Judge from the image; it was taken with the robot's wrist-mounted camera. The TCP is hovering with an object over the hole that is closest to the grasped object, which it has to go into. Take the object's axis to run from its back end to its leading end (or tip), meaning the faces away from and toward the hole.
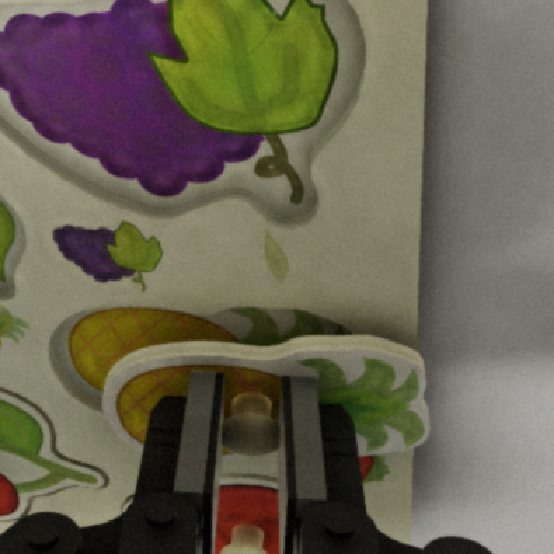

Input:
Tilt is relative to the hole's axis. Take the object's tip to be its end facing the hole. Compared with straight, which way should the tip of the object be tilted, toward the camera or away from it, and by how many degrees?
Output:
Away from the camera, 2°
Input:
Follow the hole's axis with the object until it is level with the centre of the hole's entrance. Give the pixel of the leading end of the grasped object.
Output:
(266, 370)
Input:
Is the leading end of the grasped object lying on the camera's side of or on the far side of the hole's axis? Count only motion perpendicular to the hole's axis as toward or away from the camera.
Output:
camera's side
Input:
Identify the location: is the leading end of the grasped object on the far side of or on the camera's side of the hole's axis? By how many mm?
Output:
camera's side, 2.1 mm
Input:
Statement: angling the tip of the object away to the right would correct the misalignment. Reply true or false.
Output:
true
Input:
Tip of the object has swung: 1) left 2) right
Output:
1
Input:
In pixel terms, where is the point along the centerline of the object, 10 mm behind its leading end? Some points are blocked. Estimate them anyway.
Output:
(262, 438)
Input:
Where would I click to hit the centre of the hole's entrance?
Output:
(202, 367)
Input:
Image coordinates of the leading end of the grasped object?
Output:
(263, 397)
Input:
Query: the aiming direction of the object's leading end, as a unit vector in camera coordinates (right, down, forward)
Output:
[0.08, -0.67, 0.74]
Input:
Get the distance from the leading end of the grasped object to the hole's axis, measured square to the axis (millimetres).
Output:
13.8 mm
